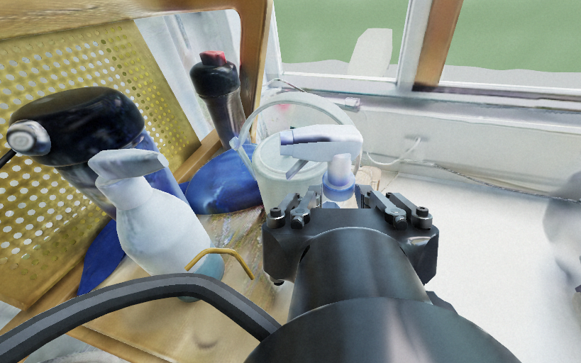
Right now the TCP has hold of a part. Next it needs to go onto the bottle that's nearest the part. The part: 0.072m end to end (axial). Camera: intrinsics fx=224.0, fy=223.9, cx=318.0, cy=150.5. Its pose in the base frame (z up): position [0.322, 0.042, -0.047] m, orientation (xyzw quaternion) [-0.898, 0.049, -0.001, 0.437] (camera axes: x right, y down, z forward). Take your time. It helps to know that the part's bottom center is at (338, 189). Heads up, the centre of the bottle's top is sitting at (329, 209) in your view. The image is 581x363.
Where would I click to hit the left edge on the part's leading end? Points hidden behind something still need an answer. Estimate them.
(322, 188)
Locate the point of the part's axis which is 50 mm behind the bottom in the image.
(339, 150)
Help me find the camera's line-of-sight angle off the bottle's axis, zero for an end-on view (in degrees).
37°
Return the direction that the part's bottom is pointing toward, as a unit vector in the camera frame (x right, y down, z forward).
[0.03, 0.78, 0.63]
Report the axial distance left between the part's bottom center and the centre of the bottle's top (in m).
0.032 m
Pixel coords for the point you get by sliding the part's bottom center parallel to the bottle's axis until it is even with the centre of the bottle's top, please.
(337, 208)
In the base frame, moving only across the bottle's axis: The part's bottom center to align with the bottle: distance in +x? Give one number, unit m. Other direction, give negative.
-0.009
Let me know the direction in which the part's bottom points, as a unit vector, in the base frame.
[-0.01, 0.02, -1.00]
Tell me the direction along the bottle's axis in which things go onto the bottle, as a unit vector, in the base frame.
[0.00, 0.00, -1.00]
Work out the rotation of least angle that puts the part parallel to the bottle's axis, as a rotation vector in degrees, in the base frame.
[-1, 0, 0]
